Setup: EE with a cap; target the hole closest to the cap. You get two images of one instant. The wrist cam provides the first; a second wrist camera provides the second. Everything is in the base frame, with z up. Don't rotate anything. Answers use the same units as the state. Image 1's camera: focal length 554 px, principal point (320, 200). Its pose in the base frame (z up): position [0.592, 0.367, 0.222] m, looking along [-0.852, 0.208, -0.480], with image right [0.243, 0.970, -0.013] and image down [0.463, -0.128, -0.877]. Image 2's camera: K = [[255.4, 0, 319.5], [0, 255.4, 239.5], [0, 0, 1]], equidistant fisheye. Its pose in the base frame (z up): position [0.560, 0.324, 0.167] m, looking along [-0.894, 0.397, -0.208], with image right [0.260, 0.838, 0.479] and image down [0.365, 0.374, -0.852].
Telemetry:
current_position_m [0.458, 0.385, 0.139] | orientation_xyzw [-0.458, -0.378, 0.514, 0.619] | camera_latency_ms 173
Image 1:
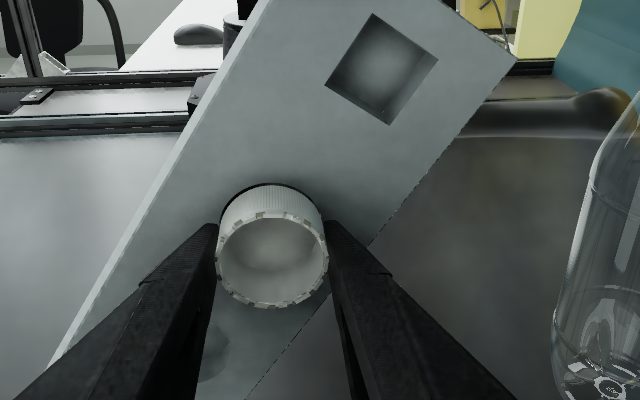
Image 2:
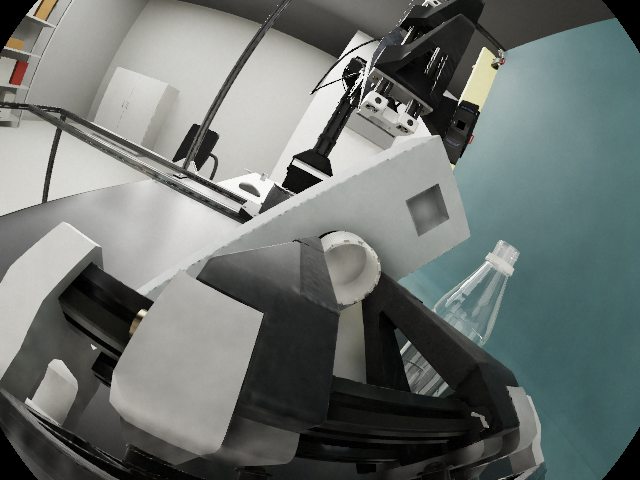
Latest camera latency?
173 ms
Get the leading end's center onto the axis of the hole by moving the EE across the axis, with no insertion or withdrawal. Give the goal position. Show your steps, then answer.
Now at [0.458, 0.385, 0.139]
Move by [0.000, 0.000, -0.002]
x: 0.458 + 0.000 = 0.458
y: 0.385 + 0.000 = 0.385
z: 0.139 - 0.002 = 0.137
=> [0.458, 0.385, 0.137]
